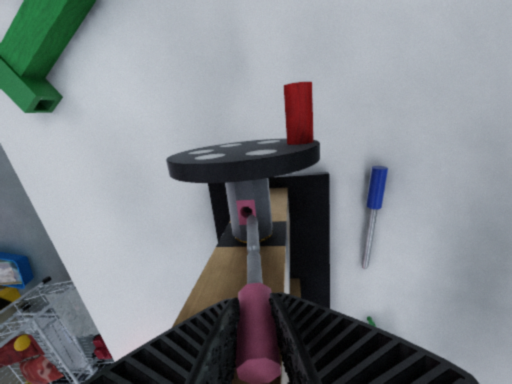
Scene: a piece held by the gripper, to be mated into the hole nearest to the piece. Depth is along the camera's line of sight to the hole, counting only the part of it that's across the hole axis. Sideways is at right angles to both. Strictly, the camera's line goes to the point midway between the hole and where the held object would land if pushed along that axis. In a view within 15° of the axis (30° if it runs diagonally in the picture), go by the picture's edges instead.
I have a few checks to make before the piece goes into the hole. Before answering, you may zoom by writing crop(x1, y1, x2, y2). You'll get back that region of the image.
crop(210, 160, 310, 260)
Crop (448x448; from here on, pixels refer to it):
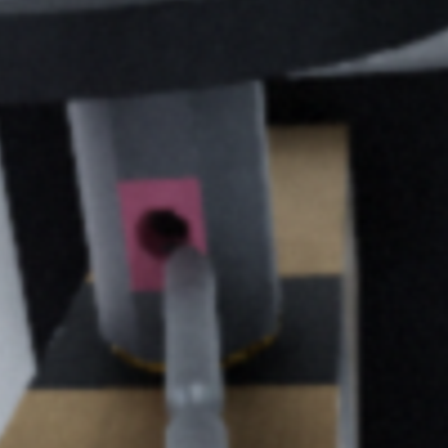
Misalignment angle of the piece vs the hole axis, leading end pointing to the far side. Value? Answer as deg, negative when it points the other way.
-2
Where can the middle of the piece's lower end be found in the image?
(187,254)
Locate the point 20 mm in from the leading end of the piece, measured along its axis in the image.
(191,346)
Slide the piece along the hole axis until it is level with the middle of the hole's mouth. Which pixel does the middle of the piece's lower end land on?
(193,239)
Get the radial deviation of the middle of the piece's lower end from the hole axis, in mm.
3.9
